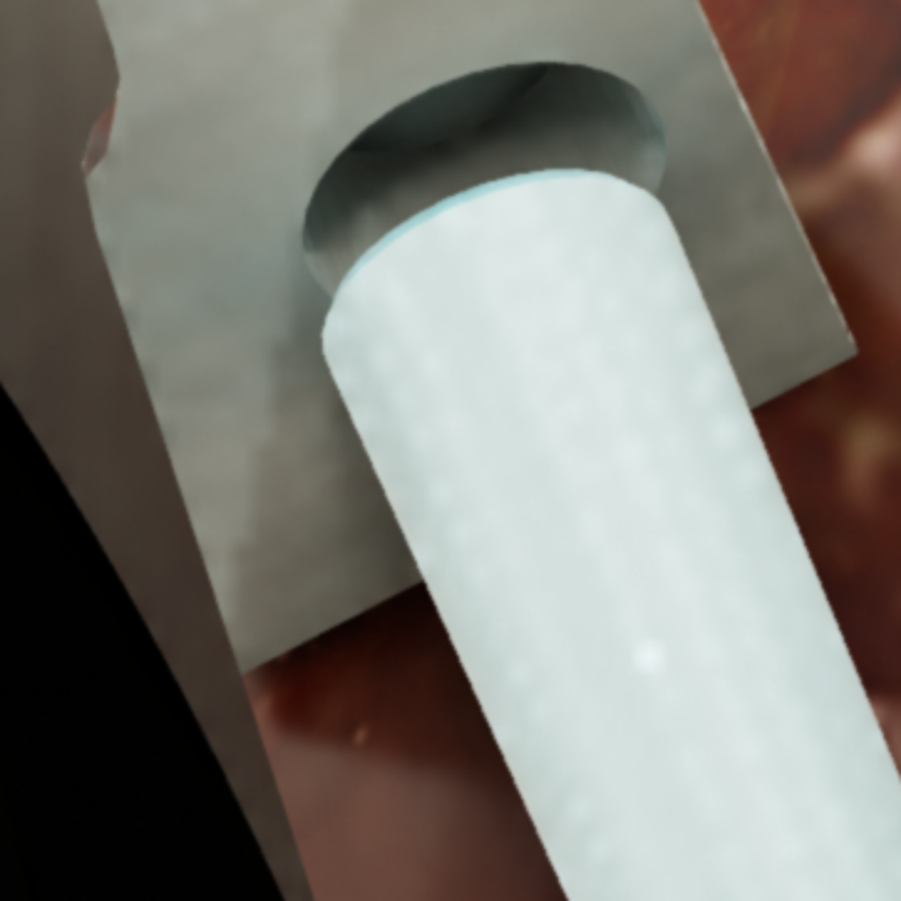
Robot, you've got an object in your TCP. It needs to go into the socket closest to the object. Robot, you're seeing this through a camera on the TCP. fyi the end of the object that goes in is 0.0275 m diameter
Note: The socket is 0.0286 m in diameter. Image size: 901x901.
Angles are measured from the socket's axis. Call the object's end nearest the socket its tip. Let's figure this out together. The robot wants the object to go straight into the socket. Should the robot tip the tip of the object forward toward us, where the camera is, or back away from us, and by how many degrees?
Back away from us, 6 degrees.

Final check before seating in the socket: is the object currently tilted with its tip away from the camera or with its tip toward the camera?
It is tilted with its tip 6° toward the camera.

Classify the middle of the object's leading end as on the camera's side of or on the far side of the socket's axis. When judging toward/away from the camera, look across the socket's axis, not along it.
Far side

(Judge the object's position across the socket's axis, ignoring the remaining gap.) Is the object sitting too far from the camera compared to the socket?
Yes

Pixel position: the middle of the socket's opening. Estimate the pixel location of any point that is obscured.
(490, 201)

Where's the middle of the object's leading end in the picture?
(488, 260)

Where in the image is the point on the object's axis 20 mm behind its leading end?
(584, 484)

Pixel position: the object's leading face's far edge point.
(519, 332)

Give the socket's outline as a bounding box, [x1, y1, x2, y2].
[303, 62, 666, 323]

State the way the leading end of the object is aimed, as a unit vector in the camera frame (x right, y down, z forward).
[-0.40, -0.81, 0.42]

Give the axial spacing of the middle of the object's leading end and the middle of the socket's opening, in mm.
3.2

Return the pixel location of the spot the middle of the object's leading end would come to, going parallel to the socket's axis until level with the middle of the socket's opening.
(474, 229)

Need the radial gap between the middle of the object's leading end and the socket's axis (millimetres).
3.2
